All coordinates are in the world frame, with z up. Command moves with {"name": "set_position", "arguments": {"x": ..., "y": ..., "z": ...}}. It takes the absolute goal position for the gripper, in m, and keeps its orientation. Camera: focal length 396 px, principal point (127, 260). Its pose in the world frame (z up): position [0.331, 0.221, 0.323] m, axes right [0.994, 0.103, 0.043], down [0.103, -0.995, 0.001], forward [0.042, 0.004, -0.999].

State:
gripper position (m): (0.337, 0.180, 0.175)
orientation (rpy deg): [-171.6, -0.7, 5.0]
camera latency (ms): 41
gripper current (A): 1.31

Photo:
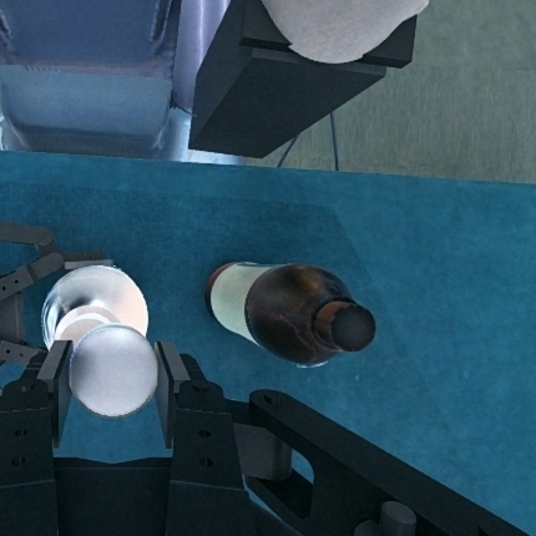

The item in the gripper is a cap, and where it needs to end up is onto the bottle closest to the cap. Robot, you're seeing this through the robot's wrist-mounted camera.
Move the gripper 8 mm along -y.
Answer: {"name": "set_position", "arguments": {"x": 0.337, "y": 0.172, "z": 0.175}}
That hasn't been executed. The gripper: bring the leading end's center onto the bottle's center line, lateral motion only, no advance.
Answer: {"name": "set_position", "arguments": {"x": 0.326, "y": 0.183, "z": 0.175}}
